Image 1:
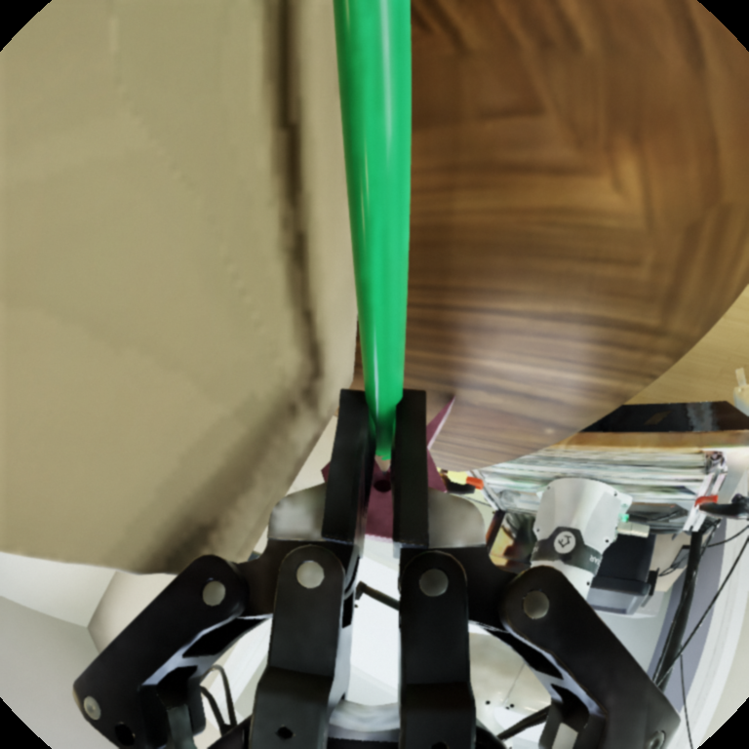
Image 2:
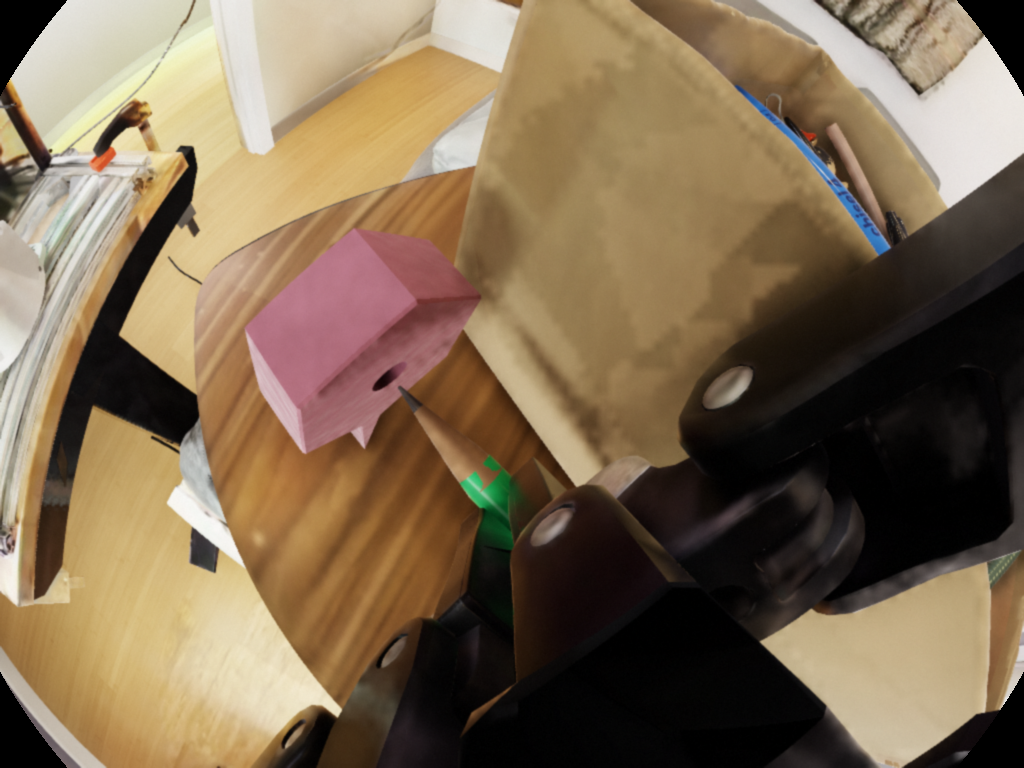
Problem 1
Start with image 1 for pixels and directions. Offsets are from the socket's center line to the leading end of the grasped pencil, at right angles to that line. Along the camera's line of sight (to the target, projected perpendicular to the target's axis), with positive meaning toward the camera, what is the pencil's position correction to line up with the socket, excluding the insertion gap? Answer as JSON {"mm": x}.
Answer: {"mm": 1.8}
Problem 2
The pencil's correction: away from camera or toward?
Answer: Toward the camera.
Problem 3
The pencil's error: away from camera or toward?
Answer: Away from the camera.
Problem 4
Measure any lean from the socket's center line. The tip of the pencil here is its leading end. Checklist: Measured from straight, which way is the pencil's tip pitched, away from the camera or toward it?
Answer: The tip is pitched 5° toward the camera.
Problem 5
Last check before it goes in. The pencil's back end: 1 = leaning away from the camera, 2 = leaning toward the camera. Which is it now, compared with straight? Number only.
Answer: 1
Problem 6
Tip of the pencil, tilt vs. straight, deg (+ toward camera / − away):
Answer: 5°
